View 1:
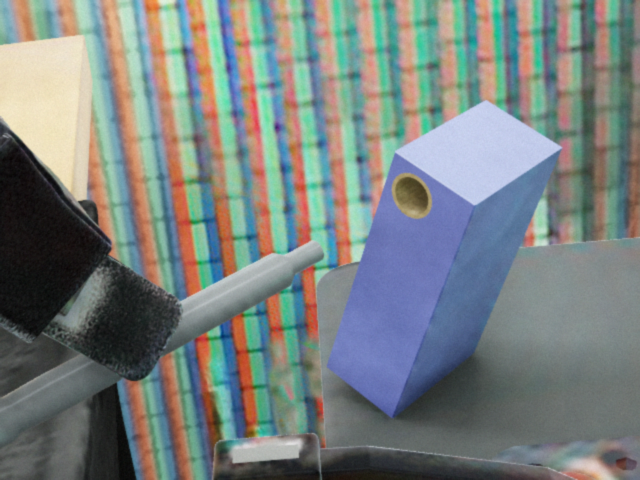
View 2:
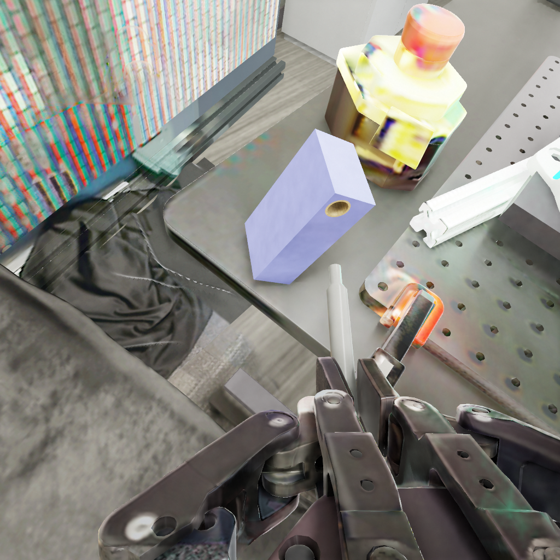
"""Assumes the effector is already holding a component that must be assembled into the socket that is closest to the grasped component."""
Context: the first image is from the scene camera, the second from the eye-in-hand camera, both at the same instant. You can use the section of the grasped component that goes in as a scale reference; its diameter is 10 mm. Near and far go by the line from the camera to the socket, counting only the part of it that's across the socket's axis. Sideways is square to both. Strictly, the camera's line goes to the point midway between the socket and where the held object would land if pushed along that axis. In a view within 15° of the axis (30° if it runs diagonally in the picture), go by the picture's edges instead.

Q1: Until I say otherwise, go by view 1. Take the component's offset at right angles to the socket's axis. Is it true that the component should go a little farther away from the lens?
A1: No
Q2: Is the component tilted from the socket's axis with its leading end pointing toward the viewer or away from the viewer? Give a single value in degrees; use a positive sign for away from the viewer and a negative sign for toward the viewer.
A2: -9
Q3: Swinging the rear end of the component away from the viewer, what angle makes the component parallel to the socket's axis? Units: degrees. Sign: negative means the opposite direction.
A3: -9
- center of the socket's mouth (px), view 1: [411, 195]
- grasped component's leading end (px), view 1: [316, 250]
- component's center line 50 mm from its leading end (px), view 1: [166, 331]
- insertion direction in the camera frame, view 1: [0.64, -0.38, 0.67]
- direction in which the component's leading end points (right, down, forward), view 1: [0.74, -0.40, 0.54]
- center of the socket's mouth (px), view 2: [337, 208]
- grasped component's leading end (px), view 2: [334, 266]
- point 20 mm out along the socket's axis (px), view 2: [347, 239]
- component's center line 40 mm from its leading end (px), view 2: [340, 343]
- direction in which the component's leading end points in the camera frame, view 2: [-0.01, -0.89, 0.45]
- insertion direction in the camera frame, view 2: [-0.17, -0.86, 0.48]
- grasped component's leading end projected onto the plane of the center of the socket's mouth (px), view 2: [320, 215]
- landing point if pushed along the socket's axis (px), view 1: [388, 206]
